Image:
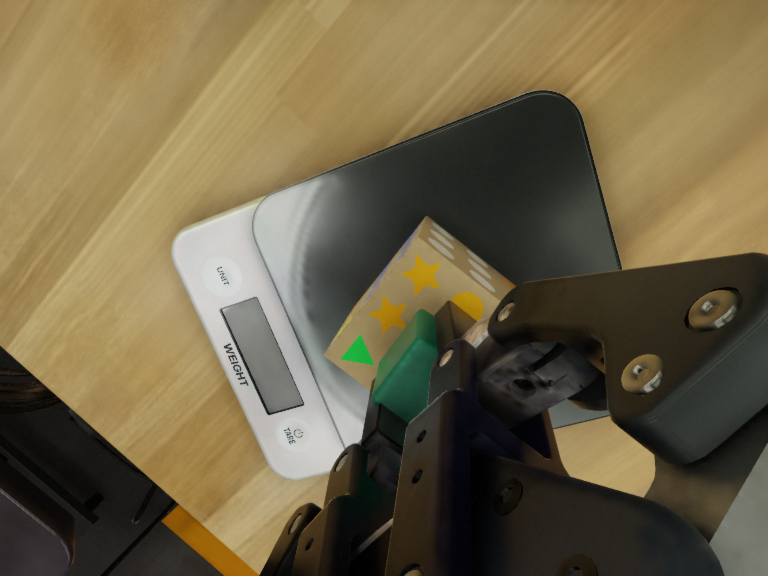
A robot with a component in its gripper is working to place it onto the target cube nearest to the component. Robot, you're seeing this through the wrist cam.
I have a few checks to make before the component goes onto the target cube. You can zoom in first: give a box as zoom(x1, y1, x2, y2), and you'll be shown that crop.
zoom(270, 120, 690, 540)
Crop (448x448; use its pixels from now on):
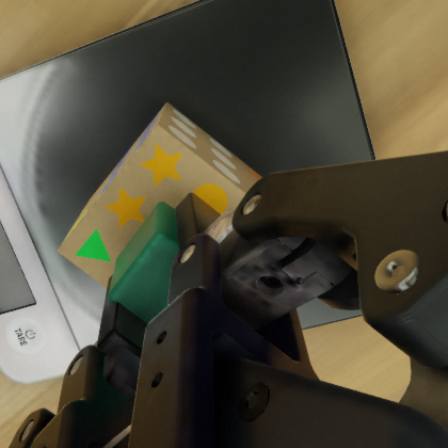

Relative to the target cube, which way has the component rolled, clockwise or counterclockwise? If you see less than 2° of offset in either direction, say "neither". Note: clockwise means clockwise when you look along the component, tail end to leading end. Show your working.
Across its leading end, its midline runs from (136, 229) to (204, 272)
Matched to the target cube, that would run from (138, 227) to (202, 274)
So it's rolled about 4° counterclockwise
Answer: counterclockwise

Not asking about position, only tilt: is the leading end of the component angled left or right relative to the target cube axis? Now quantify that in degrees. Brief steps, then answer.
Leading end at (170, 251)
10 mm back along its center line: (170, 266)
If it were straight, that would be at (169, 264)
The difference has a component of 1.6 px right
At about 3.41 px/mm, that's 1.6 / 3.41 = 0.5 mm
Its tail end leans asin(0.5 / 10) = 3° that way, so its leading end points left
Answer: left, 3°

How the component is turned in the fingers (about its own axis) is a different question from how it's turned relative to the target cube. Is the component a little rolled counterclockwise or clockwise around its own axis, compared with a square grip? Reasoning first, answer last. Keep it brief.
Across its leading end, its midline runs from (136, 229) to (204, 272)
Square in the fingers, that would run from (139, 226) to (201, 275)
So it's rolled about 6° counterclockwise
Answer: counterclockwise

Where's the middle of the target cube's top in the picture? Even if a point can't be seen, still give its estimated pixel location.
(172, 242)

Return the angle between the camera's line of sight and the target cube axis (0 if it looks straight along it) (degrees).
23°

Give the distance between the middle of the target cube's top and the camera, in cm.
17.0 cm

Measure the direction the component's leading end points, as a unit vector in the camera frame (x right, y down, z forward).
[0.09, -0.31, 0.95]

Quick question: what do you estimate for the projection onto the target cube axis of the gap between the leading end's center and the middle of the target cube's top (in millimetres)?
6.9 mm

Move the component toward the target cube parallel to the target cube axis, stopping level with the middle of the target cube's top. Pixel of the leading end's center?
(171, 242)
